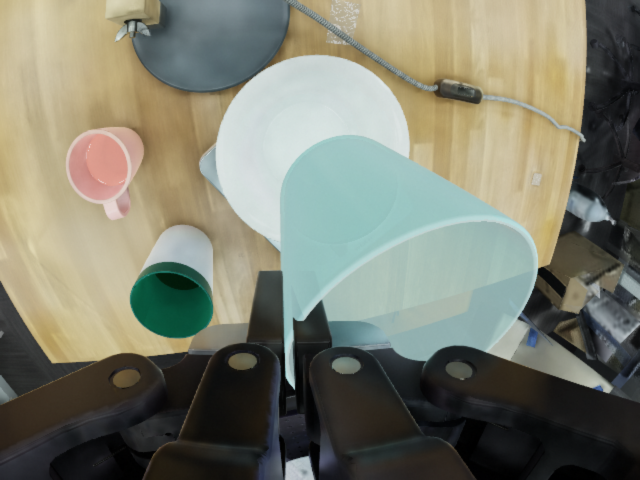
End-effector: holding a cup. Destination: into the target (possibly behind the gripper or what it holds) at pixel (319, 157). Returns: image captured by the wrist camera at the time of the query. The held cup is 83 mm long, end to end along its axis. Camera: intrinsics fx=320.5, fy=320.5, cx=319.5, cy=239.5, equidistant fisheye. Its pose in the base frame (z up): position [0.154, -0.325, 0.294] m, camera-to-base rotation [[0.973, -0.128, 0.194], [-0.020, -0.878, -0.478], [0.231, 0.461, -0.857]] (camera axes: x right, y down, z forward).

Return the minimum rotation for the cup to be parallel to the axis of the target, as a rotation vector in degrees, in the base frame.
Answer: [-8, 0, 0]
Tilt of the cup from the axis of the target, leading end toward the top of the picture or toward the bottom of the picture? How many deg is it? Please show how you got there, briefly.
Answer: Leading end at [342, 193]
50 mm back along its center line: [384, 262]
If it were straight, that would be at [387, 246]
The difference has a component of 17.5 px toward the bottom of the picture
At about 2.62 px/mm, that's 17.5 / 2.62 = 6.7 mm
Its rear end leans asin(6.7 / 50) = 8° that way, so its leading end points toward the top of the picture
=> 8 deg up
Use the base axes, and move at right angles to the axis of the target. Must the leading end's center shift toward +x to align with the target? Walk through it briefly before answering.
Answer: Move to the right ≈ 14.4 mm, along [1.00, -0.02, 0.00]
Move toward the bottom of the picture ≈ 8.7 mm, along [-0.02, -1.00, 0.00]
x: 14.4 × 1.0 + 8.7 × -0.02 = 14.2 mm
=> Yes
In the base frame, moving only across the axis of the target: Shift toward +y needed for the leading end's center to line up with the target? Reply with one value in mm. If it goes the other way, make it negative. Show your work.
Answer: Move to the right ≈ 14.4 mm, along [1.00, -0.02, 0.00]
Move toward the bottom of the picture ≈ 8.7 mm, along [-0.02, -1.00, 0.00]
y: 14.4 × -0.02 + 8.7 × -1.0 = -9.0 mm
=> -9.0
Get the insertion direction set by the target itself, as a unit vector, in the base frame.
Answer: [0.00, 0.00, -1.00]
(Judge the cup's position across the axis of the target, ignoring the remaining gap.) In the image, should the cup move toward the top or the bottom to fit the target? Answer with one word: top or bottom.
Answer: bottom
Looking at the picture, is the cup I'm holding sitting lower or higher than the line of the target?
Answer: higher
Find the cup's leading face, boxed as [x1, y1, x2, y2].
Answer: [280, 134, 398, 244]
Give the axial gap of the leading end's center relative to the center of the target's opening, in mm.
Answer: 108.0
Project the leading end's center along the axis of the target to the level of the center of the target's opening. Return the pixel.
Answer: [300, 147]
